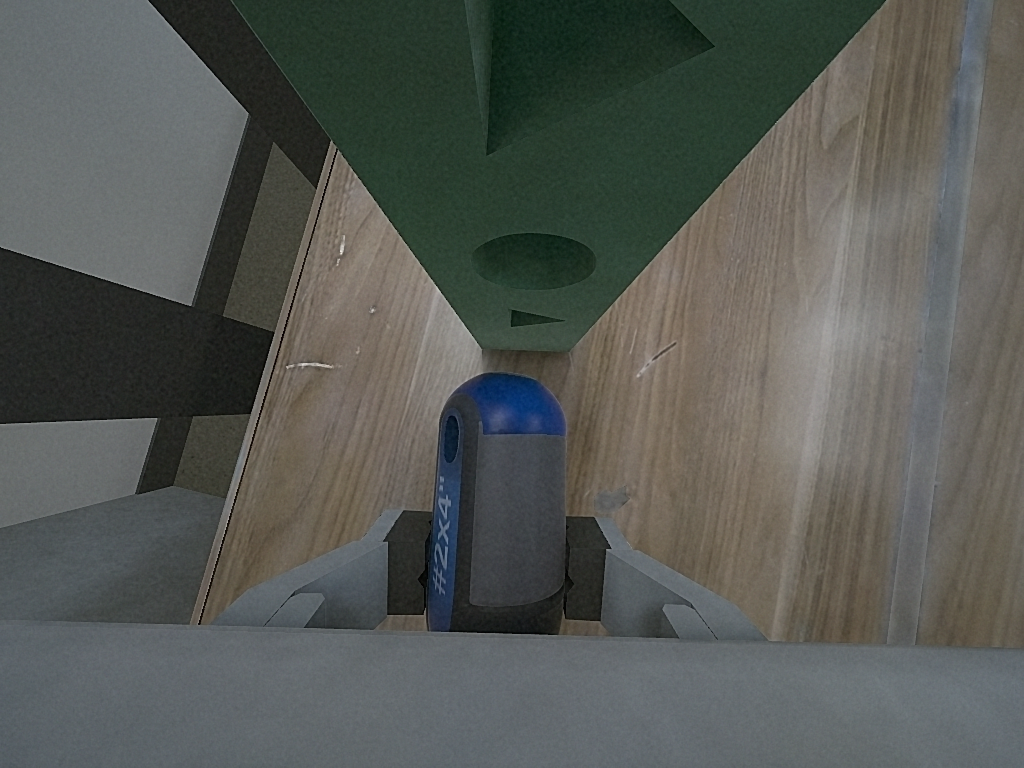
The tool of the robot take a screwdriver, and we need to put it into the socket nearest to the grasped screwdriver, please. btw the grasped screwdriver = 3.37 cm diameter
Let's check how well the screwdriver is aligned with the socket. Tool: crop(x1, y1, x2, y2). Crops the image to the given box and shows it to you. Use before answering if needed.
crop(210, 120, 760, 670)
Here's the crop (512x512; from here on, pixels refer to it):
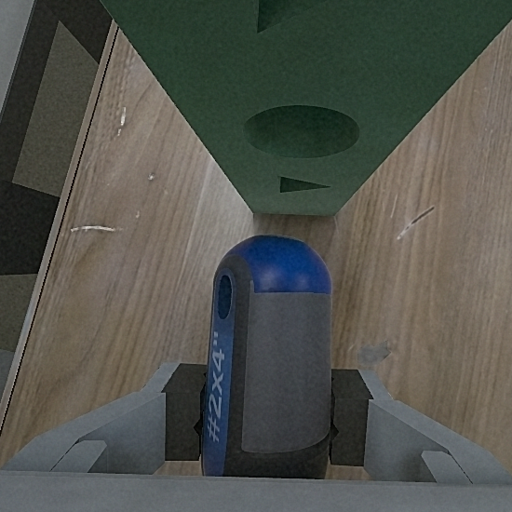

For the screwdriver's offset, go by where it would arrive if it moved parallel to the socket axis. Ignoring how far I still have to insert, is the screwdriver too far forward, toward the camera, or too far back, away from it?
It's too far back.

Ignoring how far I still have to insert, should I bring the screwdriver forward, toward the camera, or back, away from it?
I should bring it forward.

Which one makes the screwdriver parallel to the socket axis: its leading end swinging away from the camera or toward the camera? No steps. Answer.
Toward

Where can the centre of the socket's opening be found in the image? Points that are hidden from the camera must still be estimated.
(300, 136)

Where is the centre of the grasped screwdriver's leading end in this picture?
(275, 237)

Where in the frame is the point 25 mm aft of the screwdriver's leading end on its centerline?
(271, 323)

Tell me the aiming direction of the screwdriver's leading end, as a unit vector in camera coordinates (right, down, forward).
[0.04, -0.98, 0.18]

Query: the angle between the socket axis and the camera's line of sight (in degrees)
66

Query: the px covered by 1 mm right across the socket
3.3

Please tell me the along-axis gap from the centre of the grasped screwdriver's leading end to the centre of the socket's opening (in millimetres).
30

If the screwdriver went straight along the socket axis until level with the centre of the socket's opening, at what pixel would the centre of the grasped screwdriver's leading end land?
(279, 138)

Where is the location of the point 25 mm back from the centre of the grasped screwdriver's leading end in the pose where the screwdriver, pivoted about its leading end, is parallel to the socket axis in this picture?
(271, 322)

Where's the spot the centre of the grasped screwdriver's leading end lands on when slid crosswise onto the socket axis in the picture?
(296, 238)
